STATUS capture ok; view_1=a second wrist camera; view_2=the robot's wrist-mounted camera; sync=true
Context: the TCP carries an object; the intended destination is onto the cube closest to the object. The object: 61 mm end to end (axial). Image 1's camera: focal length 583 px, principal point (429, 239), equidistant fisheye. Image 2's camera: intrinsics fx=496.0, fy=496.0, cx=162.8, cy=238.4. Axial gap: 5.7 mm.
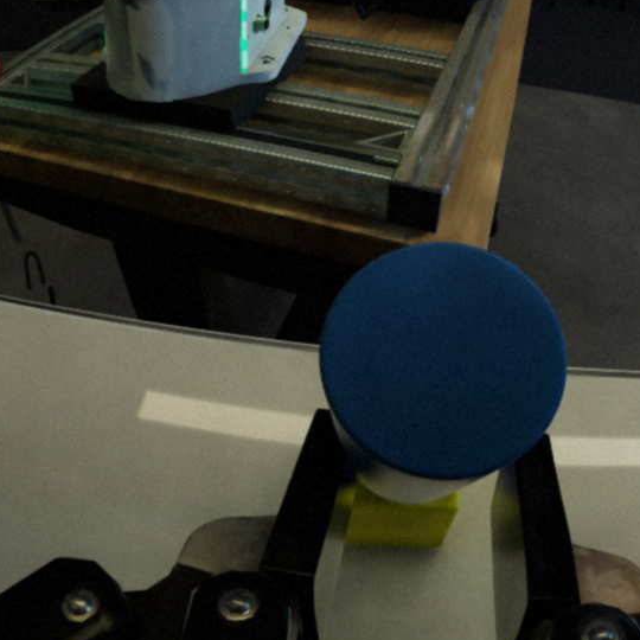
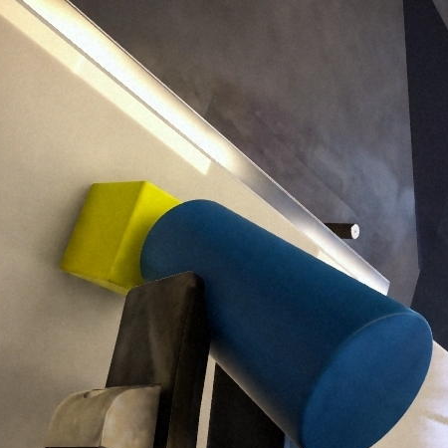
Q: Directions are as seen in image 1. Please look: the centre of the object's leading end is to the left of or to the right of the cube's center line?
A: Right
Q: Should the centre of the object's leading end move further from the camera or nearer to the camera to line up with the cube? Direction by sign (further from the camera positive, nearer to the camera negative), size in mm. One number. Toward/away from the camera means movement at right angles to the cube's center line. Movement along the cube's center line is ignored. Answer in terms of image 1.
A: -1.4
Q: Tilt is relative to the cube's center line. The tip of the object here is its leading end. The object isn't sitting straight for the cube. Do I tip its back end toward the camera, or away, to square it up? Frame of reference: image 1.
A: Away
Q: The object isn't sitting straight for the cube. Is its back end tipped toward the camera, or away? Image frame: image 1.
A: Toward
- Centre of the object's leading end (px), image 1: (412, 435)
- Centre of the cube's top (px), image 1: (394, 450)
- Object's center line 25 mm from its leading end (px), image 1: (423, 413)
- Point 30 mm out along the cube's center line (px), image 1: (406, 373)
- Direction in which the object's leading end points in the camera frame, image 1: [-0.10, 0.47, 0.88]
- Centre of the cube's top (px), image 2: (166, 248)
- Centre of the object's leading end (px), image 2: (190, 252)
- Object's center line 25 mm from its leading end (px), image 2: (245, 295)
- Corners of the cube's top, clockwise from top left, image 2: (145, 178), (216, 221), (186, 313), (107, 281)
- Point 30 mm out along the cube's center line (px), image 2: (250, 258)
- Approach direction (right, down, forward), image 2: [-0.62, -0.06, 0.78]
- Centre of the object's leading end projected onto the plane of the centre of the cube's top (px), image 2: (176, 250)
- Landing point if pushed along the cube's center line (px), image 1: (409, 447)
